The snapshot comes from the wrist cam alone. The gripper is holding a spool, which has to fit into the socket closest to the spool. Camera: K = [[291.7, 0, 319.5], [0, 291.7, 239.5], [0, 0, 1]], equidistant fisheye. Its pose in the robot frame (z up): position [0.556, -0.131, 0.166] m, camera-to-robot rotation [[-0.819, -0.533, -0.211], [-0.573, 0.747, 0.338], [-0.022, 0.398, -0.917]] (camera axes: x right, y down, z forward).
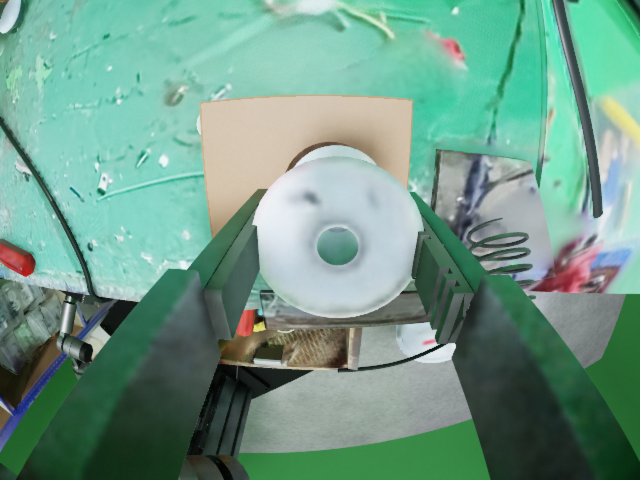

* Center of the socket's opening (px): (330, 189)
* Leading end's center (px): (336, 196)
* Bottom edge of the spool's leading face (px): (335, 244)
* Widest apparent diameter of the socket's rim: 95 px
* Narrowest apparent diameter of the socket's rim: 91 px
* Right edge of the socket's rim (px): (377, 190)
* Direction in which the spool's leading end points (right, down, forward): [0.04, -0.34, 0.94]
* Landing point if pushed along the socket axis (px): (335, 189)
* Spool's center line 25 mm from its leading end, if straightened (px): (338, 215)
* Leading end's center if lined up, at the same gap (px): (330, 196)
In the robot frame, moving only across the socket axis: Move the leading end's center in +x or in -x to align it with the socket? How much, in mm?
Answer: 1.9 mm +x
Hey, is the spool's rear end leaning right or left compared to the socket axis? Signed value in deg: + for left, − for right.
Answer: 1
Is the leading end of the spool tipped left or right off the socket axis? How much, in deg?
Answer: 1 deg right
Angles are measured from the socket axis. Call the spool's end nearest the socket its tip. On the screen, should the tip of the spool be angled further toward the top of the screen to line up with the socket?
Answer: Yes
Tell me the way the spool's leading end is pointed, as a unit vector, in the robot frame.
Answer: [-0.05, 0.04, -1.00]
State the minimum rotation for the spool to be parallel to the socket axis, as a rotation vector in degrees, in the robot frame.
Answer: [-2, -3, 0]
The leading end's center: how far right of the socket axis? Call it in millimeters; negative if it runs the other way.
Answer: 2.4
